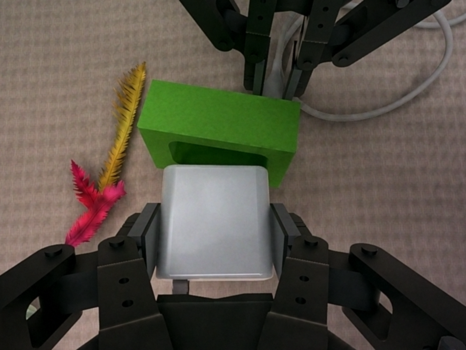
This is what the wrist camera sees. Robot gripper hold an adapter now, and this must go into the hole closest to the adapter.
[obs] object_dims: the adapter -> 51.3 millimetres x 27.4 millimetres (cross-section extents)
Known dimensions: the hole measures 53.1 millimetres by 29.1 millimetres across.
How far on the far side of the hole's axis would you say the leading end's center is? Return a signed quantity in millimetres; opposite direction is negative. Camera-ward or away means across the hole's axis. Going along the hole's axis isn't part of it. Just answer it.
-3.4

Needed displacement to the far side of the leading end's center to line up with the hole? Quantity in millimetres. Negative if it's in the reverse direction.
3.4

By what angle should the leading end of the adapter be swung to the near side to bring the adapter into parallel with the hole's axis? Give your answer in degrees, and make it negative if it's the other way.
-1

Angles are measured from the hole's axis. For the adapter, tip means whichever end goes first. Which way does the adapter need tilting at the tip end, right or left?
Right

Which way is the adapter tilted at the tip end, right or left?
Left
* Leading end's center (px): [216, 174]
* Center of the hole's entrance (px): [218, 160]
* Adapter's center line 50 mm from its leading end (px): [214, 275]
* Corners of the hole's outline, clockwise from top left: [166, 139], [271, 156], [264, 178], [174, 164]
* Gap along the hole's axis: 9.5 mm
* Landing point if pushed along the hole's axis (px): [219, 157]
